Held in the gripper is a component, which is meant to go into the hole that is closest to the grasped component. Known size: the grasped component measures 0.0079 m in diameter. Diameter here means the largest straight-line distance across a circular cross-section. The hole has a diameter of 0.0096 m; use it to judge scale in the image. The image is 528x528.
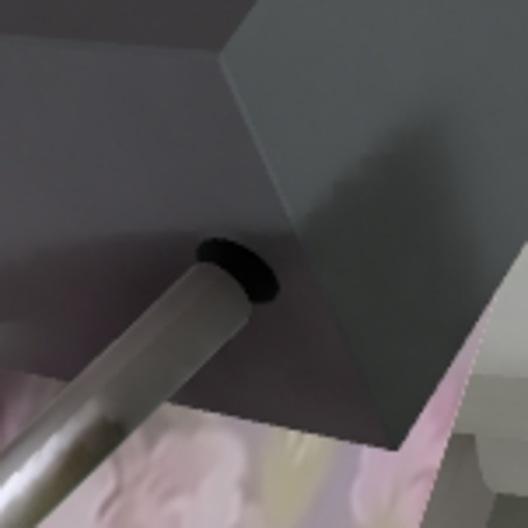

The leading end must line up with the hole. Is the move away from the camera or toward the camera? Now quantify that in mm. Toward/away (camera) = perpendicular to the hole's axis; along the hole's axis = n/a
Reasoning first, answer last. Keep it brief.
Leading end at x=221, y=292, hole at x=237, y=271
Gap along the axis ≈ 1.9 mm
Pushed straight in, it lands at x=230, y=278
Its miss has a component of 10.0 px away from the camera
Scale that way ≈ 5.02 px/mm
Offset = 10.0 / 5.02 = 2.0 mm
Final answer: toward, 2.0 mm
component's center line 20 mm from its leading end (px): x=94, y=415
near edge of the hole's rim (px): x=251, y=250
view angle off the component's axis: 61°
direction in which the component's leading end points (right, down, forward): [0.69, -0.66, 0.32]
